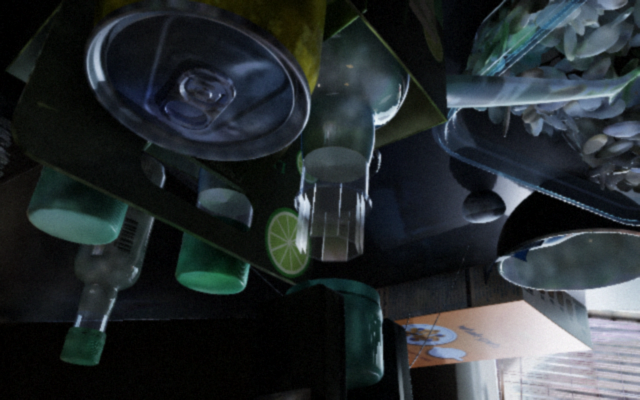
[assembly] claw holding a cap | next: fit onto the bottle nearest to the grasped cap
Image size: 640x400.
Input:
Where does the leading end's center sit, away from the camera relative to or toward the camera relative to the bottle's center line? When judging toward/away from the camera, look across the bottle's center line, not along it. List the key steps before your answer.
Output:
Leading end at (332, 297), bottle at (329, 248)
Gap along the axis ≈ 18.5 mm
Pushed straight on, it lands at (336, 234)
Its miss has a component of 14.4 px toward the camera
Scale that way ≈ 1.44 px/mm
Offset = 14.4 / 1.44 = 10.0 mm
Final answer: toward
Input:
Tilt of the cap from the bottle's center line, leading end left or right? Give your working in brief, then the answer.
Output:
Leading end at (332, 297)
10 mm back along its center line: (332, 334)
If it were straight, that would be at (329, 335)
The difference has a component of 2.1 px right
At about 3.92 px/mm, that's 2.1 / 3.92 = 0.5 mm
Its tail end leans asin(0.5 / 10) = 3° that way, so its leading end points left
Final answer: left
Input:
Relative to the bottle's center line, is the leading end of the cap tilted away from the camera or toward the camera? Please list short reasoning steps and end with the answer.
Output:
If it were straight, the cap would be seen about 71° from end-on
It's seen about 68° from end-on
Its tail end leans 71 - 68 = 3° toward the camera, so its leading end points away from the camera
Final answer: away
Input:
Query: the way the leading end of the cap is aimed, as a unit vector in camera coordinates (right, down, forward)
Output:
[0.02, -0.84, 0.55]
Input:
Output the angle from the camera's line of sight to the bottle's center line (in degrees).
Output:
66 degrees
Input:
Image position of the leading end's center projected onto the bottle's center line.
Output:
(325, 308)
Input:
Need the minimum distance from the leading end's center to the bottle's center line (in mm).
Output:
10.1 mm
